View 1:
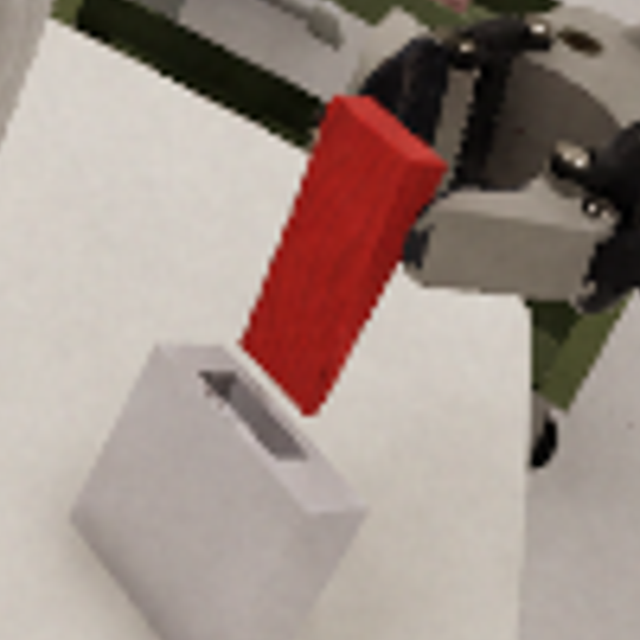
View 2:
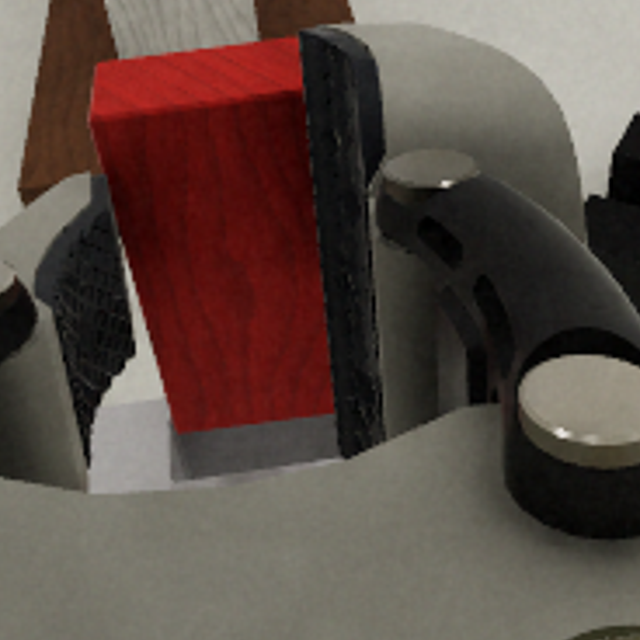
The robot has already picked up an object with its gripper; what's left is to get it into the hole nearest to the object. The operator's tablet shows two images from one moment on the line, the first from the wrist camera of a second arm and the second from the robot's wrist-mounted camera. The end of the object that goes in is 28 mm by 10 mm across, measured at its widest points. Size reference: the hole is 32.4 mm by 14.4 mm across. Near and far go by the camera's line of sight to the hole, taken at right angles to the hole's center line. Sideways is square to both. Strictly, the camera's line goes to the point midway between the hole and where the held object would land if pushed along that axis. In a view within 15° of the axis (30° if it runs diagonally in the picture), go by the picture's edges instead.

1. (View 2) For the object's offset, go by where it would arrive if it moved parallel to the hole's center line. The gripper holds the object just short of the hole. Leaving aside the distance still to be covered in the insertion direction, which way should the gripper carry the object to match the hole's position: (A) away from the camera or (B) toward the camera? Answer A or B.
A
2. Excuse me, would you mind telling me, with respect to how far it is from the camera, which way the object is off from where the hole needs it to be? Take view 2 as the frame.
Too near the camera
